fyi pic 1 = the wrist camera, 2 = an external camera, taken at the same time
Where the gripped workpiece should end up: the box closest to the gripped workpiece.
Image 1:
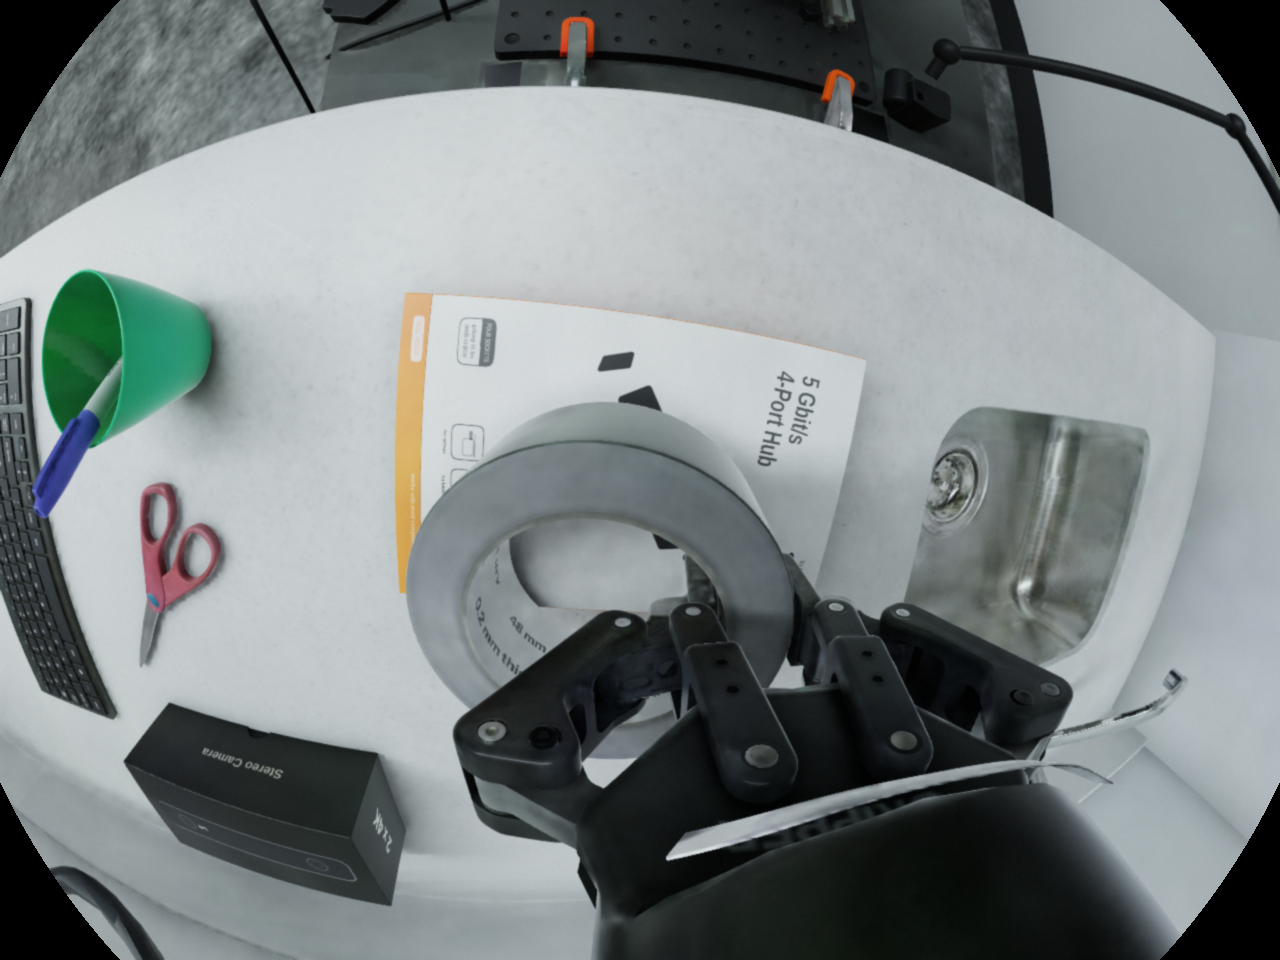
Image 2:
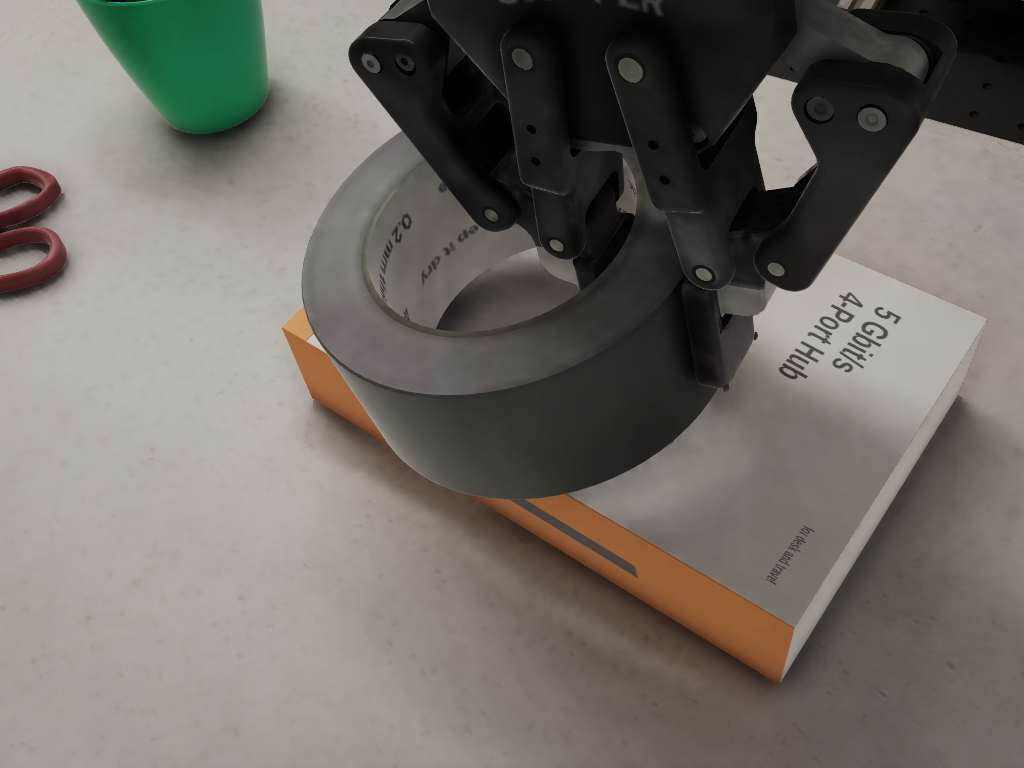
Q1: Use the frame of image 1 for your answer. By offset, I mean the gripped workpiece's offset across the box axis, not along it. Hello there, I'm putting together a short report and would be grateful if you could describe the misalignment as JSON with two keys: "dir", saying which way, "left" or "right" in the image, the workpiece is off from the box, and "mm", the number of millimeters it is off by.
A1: {"dir": "left", "mm": 20}
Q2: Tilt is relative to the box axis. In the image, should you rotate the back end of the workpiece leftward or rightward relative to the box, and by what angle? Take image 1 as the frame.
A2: Rightward, 11°
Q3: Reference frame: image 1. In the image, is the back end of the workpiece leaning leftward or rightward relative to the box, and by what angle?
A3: Leftward, 11°
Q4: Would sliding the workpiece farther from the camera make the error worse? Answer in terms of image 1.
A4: Yes
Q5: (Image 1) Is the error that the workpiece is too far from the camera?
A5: Yes
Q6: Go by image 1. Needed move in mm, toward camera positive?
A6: 21 mm
